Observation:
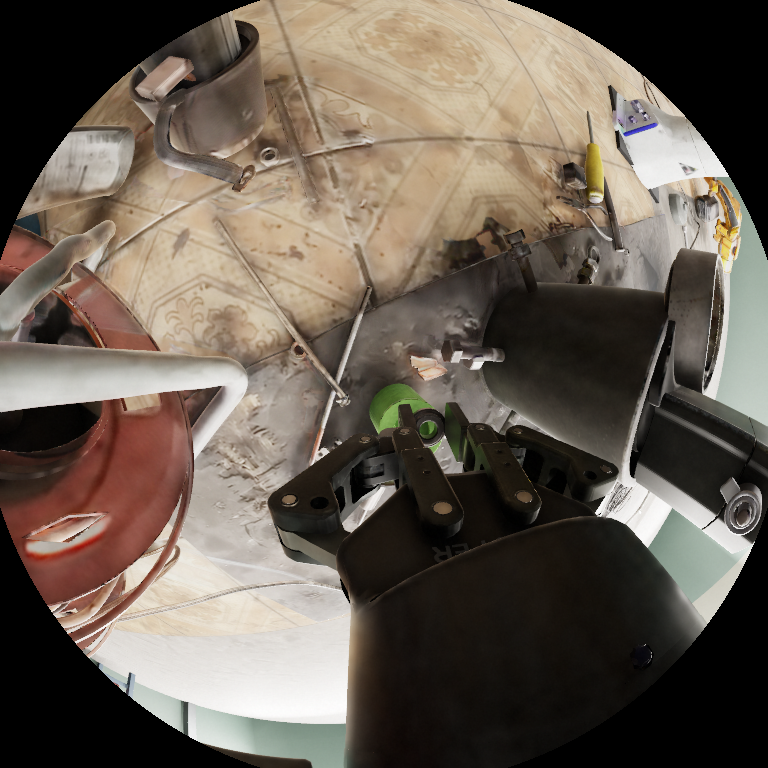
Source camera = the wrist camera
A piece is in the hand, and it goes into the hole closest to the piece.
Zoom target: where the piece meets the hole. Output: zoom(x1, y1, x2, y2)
zoom(380, 370, 480, 470)
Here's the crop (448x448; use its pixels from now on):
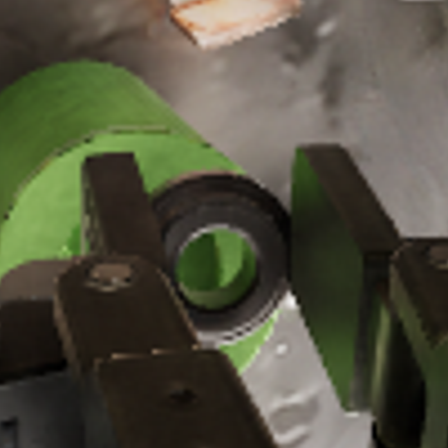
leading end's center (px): (205,253)
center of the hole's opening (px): (140,276)
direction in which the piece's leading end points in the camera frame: [-0.02, -0.07, 1.00]

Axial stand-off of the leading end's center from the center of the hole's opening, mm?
Hard to tell when looking along the axis: about 6 to 26 mm. A look from the side would help.
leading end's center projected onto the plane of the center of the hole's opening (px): (194,239)

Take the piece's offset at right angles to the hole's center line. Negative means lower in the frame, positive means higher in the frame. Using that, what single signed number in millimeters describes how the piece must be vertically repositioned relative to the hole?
-5.8 mm

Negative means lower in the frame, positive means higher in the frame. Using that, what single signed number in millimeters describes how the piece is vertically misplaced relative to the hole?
+5.8 mm
